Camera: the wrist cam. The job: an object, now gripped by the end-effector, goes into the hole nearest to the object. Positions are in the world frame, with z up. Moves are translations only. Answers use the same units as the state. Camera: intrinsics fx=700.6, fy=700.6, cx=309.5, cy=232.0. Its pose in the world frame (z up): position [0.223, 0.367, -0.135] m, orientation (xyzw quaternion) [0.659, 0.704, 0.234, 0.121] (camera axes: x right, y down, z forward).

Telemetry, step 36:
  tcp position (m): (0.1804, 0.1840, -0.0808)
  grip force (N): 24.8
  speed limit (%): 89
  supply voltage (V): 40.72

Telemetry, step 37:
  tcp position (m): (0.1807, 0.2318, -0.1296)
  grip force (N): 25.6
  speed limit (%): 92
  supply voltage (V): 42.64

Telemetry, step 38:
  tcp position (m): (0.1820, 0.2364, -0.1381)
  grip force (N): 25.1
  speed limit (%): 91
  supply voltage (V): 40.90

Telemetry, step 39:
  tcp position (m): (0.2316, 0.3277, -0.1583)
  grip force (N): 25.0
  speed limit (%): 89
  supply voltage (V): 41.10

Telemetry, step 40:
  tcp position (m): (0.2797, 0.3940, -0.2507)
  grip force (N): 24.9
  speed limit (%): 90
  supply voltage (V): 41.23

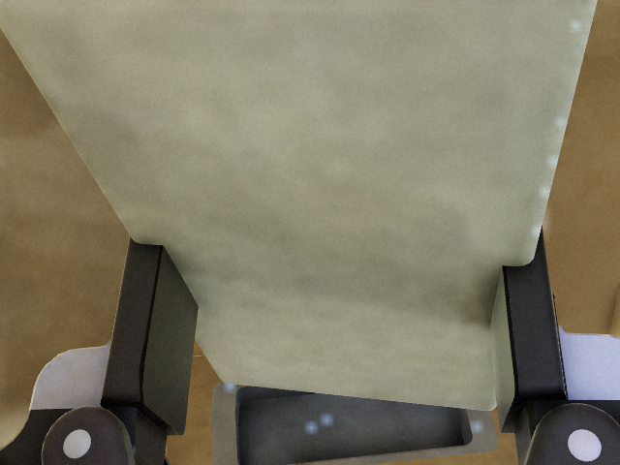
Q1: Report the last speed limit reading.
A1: 90%

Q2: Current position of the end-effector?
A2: (0.2797, 0.3940, -0.2507)

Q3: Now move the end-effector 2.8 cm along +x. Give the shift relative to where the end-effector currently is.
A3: (0.0280, 0.0000, 0.0000)

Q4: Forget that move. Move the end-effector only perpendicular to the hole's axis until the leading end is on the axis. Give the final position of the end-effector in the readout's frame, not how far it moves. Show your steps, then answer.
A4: Now at (0.2797, 0.3940, -0.2507)
Move by (0.0001, 0.0004, 0.0003)
x: 0.2797 + 0.0001 = 0.2798
y: 0.3940 + 0.0004 = 0.3944
z: -0.2507 + 0.0003 = -0.2504
Final answer: (0.2798, 0.3944, -0.2504)

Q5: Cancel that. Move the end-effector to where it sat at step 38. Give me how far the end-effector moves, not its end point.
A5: (-0.0977, -0.1576, 0.1126)
